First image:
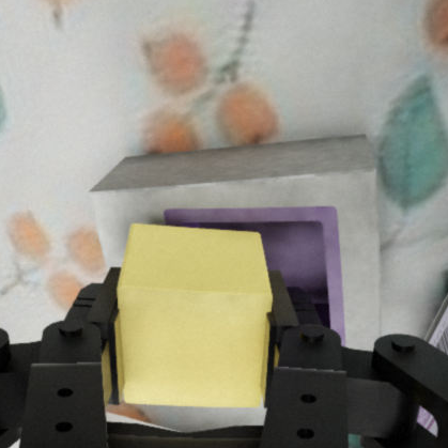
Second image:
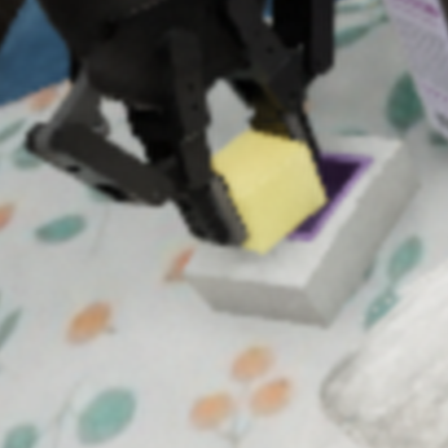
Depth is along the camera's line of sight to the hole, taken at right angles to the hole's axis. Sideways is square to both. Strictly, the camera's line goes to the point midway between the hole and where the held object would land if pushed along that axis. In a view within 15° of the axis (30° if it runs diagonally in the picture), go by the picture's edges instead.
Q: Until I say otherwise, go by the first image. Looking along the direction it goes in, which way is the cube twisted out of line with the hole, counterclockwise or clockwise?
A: It's twisted 10° clockwise out of line.
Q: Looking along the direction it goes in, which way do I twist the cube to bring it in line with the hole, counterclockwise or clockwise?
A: Twist it 10° counterclockwise.
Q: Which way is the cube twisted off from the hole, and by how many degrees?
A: Clockwise, 10°
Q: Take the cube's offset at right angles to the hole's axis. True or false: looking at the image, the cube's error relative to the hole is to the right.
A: False
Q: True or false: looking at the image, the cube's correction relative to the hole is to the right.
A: True
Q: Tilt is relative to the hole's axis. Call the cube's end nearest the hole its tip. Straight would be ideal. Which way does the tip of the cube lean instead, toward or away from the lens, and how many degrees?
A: Away from the lens, 3°
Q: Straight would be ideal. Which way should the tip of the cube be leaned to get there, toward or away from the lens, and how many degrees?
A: Toward the lens, 3°
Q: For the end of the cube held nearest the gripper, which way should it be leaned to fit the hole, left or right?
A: left
